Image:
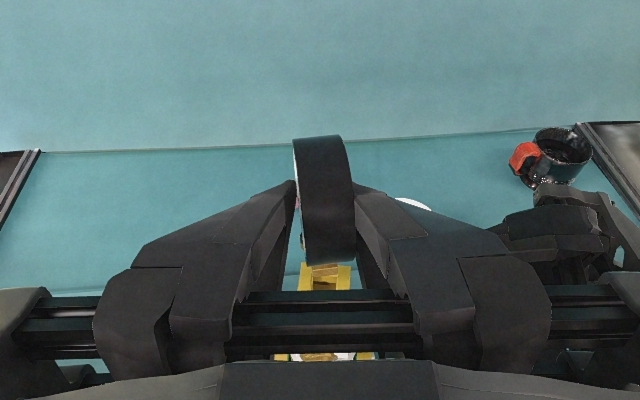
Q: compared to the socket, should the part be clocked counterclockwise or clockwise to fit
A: clockwise
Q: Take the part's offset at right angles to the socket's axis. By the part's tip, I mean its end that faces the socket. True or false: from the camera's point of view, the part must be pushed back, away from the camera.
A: False
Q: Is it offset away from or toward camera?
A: Away
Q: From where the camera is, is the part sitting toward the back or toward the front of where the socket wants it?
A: back
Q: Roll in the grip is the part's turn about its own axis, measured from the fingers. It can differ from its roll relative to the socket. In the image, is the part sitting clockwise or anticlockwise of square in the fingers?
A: anticlockwise
